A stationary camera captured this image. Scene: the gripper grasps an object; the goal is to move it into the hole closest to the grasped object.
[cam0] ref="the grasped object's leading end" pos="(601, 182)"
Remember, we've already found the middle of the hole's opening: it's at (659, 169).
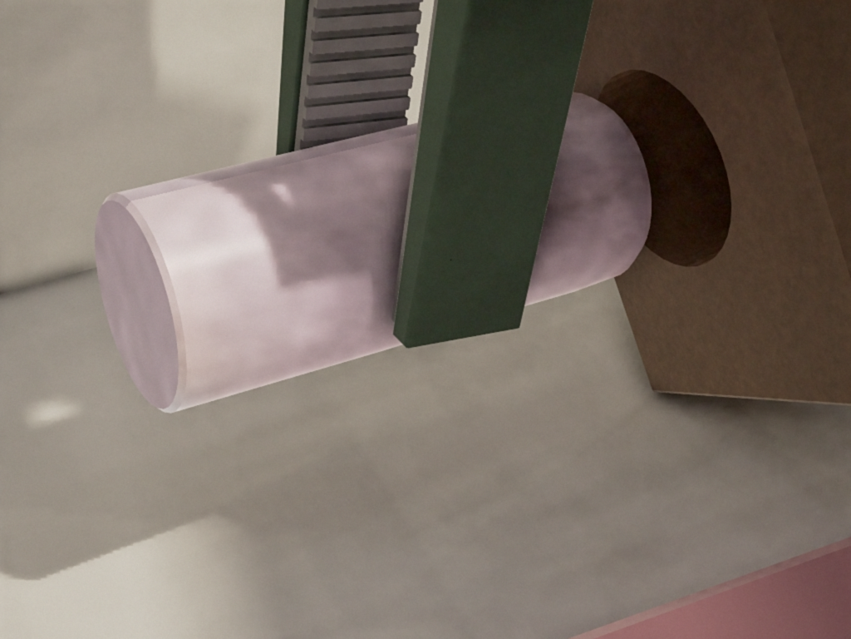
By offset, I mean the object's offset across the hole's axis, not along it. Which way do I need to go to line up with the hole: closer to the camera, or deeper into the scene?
Closer to the camera.
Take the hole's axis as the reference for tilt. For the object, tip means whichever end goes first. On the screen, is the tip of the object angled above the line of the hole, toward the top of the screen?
No
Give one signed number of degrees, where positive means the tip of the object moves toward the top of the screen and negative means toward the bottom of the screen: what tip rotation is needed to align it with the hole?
8
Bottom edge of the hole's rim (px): (702, 265)
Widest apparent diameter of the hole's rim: 208 px
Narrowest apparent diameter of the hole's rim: 119 px
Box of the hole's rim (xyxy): [593, 69, 730, 266]
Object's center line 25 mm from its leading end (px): (490, 211)
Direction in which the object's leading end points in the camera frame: [0.86, -0.25, 0.44]
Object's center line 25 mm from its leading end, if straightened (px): (496, 229)
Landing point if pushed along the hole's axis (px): (621, 173)
